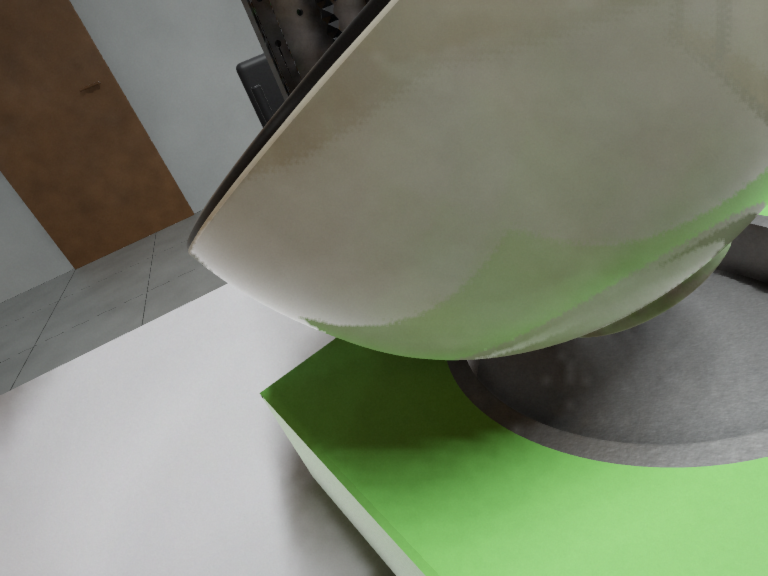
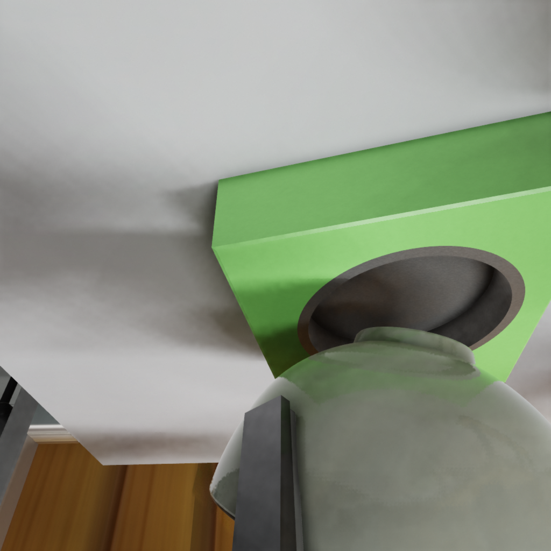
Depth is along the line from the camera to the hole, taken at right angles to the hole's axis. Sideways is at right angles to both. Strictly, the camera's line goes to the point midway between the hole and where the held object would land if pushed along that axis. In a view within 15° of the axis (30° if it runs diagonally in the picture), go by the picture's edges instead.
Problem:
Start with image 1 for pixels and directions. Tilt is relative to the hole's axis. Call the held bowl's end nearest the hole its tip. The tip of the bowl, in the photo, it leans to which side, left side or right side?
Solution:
right
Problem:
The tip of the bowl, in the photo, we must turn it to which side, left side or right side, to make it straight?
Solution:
left
